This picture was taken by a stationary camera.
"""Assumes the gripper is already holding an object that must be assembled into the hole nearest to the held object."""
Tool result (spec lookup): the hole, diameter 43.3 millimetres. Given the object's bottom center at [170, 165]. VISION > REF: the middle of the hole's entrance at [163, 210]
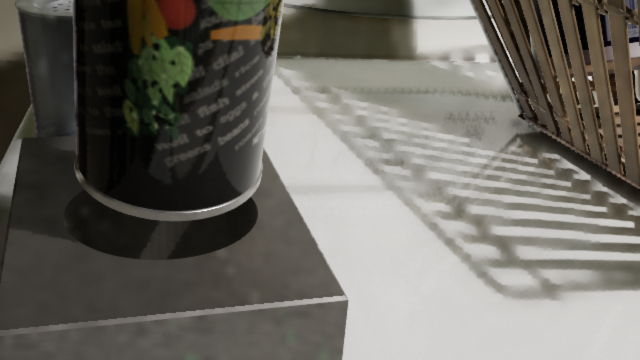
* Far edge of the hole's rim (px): [162, 171]
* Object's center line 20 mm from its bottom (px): [175, 85]
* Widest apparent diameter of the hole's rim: 194 px
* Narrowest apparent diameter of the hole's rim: 88 px
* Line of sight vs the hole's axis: 62°
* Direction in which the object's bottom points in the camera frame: [-0.16, 0.82, 0.55]
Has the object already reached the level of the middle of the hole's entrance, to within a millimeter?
No
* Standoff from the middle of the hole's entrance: 12.0 mm
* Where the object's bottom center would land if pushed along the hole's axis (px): [170, 214]
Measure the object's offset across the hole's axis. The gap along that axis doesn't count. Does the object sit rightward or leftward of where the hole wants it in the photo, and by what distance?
Rightward, 1.7 mm
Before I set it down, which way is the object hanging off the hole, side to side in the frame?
Right
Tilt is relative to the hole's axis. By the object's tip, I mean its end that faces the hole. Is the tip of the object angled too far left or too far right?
Too far left
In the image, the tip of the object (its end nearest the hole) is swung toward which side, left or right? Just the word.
left
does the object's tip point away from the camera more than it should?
yes
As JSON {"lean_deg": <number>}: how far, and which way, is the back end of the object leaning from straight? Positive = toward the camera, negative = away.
{"lean_deg": 10}
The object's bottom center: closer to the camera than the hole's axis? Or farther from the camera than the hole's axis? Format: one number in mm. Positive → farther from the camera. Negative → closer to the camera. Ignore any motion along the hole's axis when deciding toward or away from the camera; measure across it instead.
-1.9
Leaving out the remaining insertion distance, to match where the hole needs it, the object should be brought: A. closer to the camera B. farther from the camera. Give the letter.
B
